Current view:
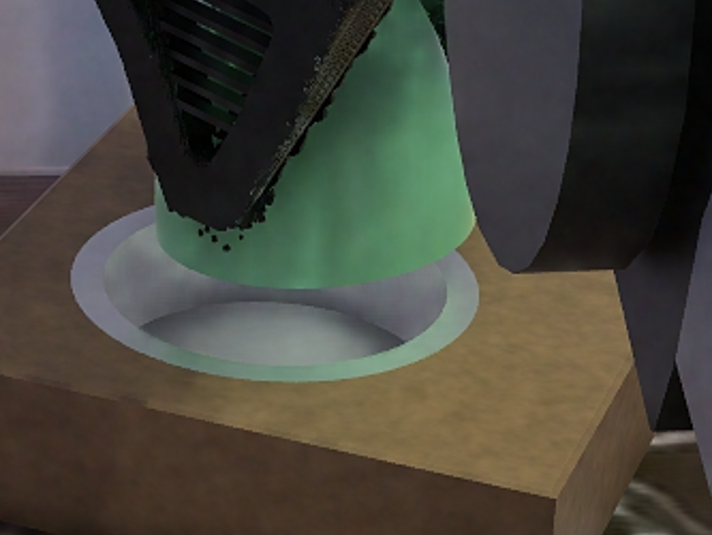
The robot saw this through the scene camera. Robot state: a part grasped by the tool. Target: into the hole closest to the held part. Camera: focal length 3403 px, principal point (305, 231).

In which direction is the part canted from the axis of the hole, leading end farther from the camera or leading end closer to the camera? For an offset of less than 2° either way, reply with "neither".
closer
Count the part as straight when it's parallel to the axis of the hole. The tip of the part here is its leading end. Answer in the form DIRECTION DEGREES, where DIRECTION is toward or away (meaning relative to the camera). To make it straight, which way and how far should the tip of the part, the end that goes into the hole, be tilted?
away 2
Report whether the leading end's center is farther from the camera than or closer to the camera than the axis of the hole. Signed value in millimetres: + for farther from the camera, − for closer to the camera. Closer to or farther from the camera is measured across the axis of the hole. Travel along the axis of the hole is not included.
4.6
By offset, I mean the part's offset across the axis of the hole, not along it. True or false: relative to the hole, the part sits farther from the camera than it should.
True
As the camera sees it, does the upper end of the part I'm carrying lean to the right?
No
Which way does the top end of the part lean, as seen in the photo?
Left
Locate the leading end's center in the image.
(315, 221)
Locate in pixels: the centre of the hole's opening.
(275, 281)
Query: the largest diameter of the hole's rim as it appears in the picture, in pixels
344
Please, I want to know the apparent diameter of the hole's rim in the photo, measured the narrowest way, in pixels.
159
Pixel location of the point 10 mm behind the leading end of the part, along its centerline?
(312, 172)
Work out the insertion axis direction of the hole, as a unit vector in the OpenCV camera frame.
[-0.05, 0.89, 0.45]
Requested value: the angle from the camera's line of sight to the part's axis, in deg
66
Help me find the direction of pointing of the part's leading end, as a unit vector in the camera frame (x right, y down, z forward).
[0.05, 0.91, 0.41]
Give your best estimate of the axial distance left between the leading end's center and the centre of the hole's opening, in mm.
11.1
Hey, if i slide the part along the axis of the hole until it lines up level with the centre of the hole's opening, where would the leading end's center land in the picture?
(312, 272)
